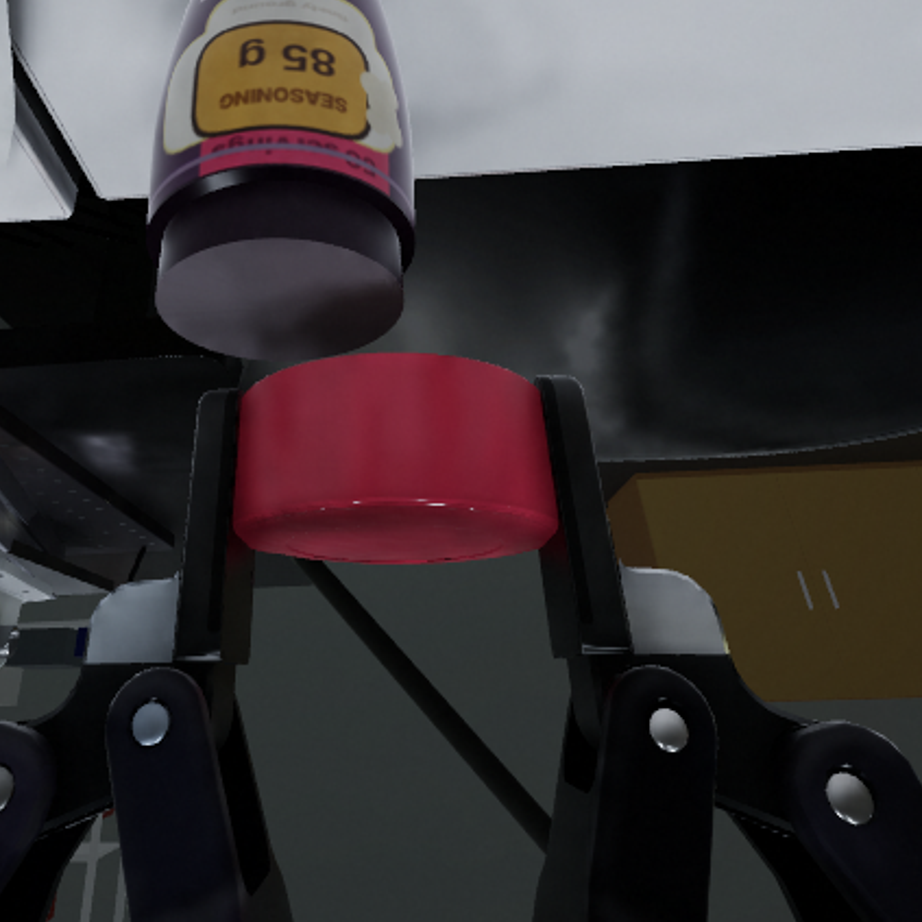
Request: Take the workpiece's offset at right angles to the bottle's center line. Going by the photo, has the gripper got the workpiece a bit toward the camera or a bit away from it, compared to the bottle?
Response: A bit away from the camera, 6.3 mm.

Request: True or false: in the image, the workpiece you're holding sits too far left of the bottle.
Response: False

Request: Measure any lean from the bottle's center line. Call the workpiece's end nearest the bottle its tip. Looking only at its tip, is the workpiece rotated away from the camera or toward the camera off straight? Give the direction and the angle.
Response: Toward the camera, 2°

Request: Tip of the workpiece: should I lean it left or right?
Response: Left.
